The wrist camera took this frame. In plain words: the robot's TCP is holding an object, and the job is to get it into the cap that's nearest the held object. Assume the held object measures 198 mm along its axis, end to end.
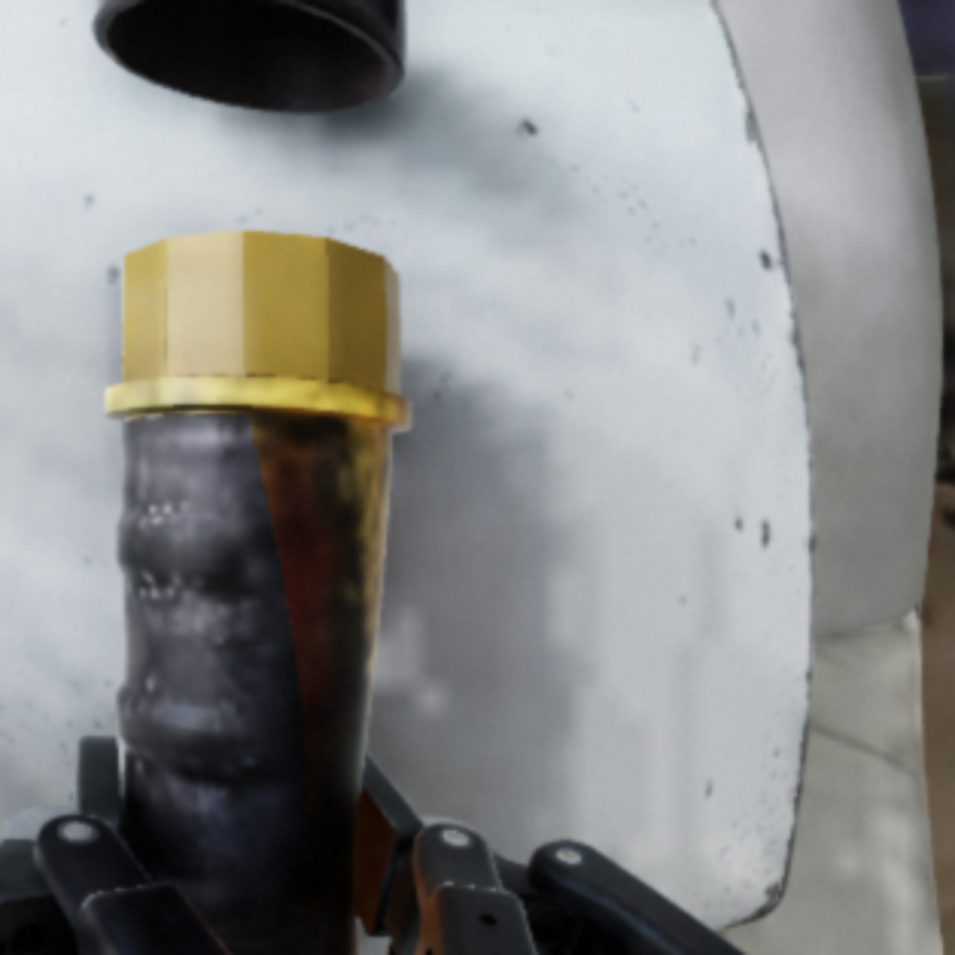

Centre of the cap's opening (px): x=246, y=58
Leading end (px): x=259, y=270
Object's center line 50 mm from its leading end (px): x=254, y=565
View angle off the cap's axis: 65.6°
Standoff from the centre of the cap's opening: 3.82 cm
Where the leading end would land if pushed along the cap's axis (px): x=290, y=69
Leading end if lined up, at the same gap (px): x=214, y=260
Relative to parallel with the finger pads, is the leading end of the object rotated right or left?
Left
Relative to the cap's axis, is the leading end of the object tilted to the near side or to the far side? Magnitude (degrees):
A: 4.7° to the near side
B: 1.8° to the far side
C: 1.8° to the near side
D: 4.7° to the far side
D
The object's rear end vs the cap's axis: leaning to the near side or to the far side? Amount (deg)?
Near side, 4.7°
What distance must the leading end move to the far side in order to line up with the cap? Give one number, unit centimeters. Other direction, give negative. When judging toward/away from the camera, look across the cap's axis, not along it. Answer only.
-0.18
